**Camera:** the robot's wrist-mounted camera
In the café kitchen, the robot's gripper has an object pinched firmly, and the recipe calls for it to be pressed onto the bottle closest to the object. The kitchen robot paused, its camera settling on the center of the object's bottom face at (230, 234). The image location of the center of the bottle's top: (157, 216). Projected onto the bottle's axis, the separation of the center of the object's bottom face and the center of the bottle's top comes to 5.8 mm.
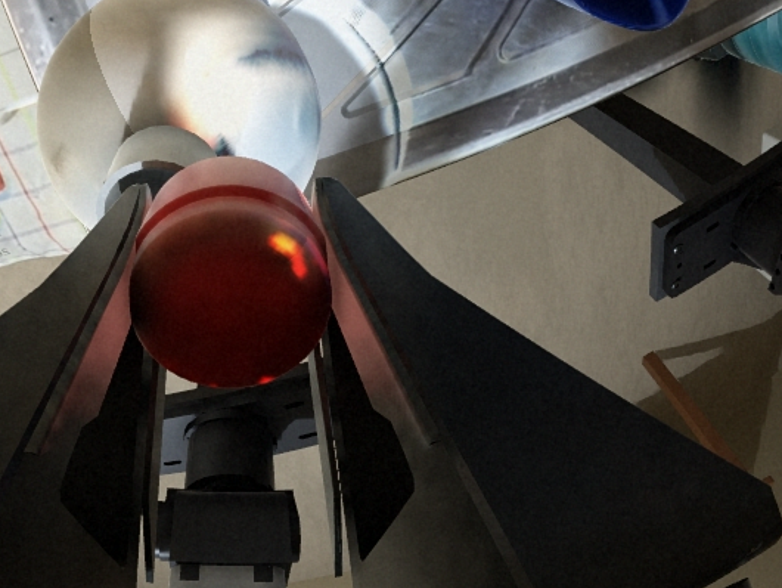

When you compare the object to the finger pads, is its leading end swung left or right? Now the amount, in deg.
0°
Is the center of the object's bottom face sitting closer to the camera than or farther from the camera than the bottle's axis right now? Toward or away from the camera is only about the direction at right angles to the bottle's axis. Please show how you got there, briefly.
Leading end at (230, 234), bottle at (157, 216)
Gap along the axis ≈ 5.8 mm
Pushed straight on, it lands at (230, 217)
Its miss has a component of 7.5 px closer to the camera
Scale that way ≈ 4.79 px/mm
Offset = 7.5 / 4.79 = 1.6 mm
Answer: closer
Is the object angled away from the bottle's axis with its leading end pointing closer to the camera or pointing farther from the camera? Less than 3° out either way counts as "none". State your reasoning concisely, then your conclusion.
If it were straight, the object would be seen about 32° from end-on
It's seen about 18° from end-on
Its tail end leans 32 - 18 = 14° closer to the camera, so its leading end points farther from the camera
Answer: farther
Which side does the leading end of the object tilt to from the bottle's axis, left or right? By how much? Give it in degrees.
1° right
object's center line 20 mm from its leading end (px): (230, 280)
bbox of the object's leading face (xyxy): [147, 154, 312, 308]
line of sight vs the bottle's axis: 31°
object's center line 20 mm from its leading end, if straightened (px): (229, 308)
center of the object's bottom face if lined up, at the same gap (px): (153, 233)
